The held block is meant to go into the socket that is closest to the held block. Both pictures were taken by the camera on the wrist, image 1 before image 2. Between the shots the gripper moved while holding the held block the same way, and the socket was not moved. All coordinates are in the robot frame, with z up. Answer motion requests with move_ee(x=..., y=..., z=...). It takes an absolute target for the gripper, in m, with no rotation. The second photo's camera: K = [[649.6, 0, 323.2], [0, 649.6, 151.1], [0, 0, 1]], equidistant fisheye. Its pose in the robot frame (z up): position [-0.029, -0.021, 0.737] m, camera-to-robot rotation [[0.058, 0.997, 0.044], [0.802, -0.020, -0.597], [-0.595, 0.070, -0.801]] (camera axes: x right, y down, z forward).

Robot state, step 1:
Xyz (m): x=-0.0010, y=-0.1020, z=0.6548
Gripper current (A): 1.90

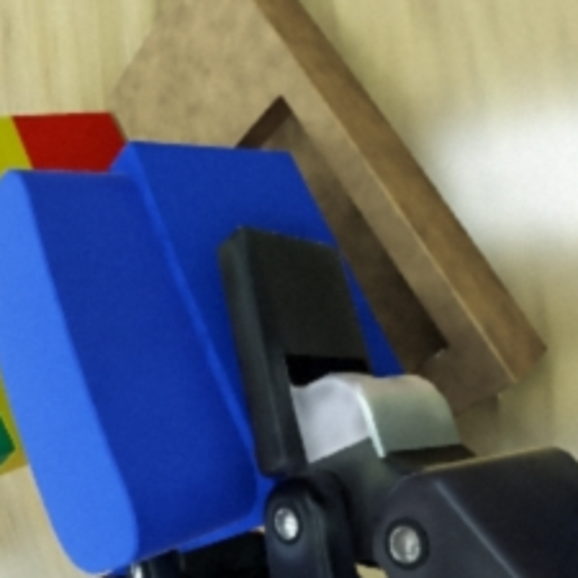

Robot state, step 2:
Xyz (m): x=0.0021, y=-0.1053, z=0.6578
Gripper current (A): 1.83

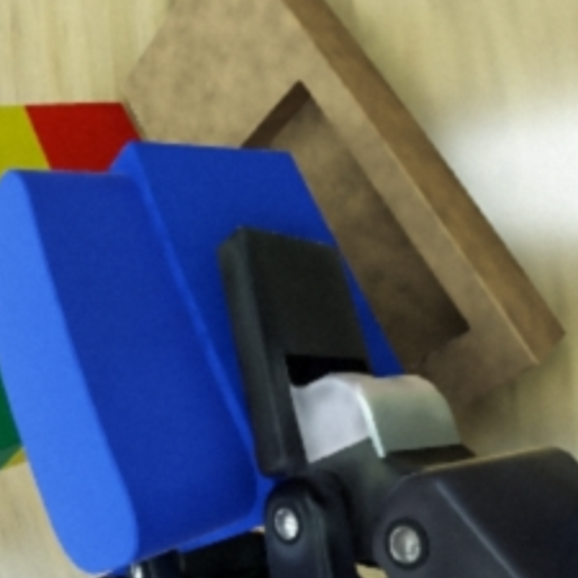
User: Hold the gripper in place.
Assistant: move_ee(x=0.0021, y=-0.1053, z=0.6578)
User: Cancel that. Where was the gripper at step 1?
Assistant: x=-0.0010, y=-0.1020, z=0.6548
